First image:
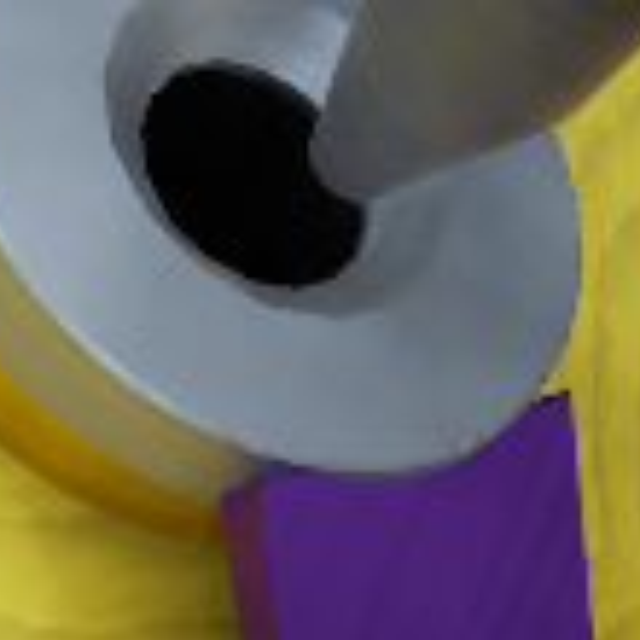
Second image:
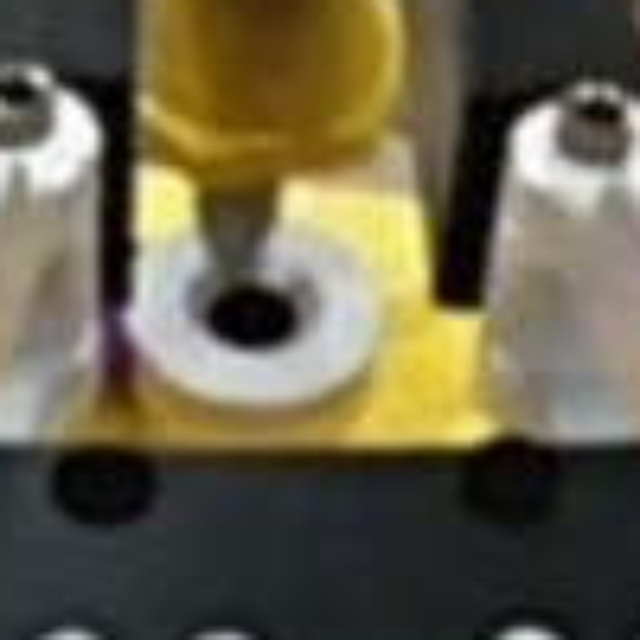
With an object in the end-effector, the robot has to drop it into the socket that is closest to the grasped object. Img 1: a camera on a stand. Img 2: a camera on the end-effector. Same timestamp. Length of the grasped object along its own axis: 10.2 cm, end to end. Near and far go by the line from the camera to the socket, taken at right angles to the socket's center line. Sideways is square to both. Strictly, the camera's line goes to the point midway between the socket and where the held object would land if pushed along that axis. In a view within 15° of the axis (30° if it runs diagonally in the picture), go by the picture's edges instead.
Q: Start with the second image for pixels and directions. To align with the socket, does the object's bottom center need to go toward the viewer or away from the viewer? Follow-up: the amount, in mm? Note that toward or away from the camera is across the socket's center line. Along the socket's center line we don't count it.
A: Toward, 0.1 mm
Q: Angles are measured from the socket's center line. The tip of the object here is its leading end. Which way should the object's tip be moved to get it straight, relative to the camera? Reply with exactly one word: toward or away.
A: toward
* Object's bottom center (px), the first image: [347, 164]
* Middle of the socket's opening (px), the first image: [281, 145]
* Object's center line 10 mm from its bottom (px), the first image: [462, 41]
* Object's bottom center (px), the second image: [230, 276]
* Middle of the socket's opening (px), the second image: [254, 302]
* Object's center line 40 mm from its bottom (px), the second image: [252, 21]
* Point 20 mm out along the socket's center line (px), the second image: [265, 177]
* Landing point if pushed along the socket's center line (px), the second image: [229, 299]
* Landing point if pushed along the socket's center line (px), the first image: [311, 207]
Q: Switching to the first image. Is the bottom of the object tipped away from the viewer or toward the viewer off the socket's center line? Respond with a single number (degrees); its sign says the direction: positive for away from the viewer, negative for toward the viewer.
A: -4
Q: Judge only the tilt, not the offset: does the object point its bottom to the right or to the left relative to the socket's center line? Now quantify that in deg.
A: Left, 1°
